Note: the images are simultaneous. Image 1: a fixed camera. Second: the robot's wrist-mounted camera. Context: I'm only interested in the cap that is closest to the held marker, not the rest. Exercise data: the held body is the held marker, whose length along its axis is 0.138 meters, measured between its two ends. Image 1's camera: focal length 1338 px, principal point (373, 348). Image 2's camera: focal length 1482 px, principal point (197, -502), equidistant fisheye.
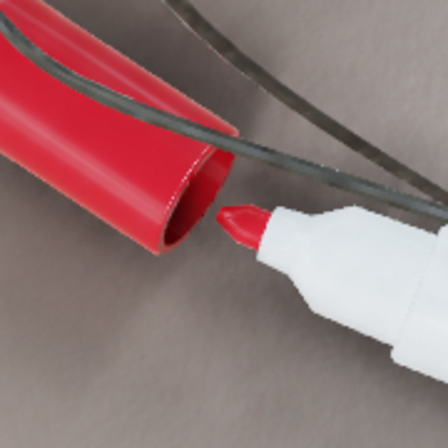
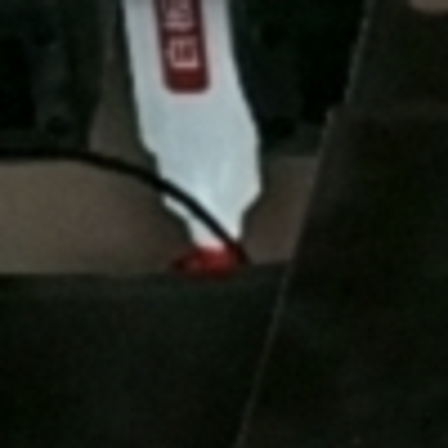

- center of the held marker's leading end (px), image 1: (219, 213)
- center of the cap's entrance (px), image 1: (199, 194)
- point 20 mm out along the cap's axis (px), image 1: (348, 291)
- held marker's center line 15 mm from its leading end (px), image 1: (342, 262)
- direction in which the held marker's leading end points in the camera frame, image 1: [-0.93, -0.37, 0.03]
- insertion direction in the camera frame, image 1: [-0.83, -0.55, 0.06]
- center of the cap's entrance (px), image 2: (215, 287)
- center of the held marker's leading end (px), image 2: (219, 265)
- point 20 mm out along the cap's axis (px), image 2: (234, 177)
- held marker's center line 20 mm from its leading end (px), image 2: (207, 155)
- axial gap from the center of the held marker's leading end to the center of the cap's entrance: 2.7 mm
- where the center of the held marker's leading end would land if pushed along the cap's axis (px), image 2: (217, 279)
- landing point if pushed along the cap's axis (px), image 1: (199, 200)

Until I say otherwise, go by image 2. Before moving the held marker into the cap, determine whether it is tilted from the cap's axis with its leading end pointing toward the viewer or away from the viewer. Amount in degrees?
2 deg away

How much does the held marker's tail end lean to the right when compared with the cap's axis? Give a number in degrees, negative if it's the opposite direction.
-12

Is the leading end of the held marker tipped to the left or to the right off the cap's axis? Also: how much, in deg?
12 deg right

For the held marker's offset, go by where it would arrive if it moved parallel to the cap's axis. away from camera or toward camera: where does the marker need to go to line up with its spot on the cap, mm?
toward camera, 1.8 mm

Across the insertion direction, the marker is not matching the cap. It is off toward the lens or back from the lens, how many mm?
Back from the lens, 1.8 mm.

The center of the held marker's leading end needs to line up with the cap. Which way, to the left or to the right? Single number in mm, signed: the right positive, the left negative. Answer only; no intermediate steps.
0.0
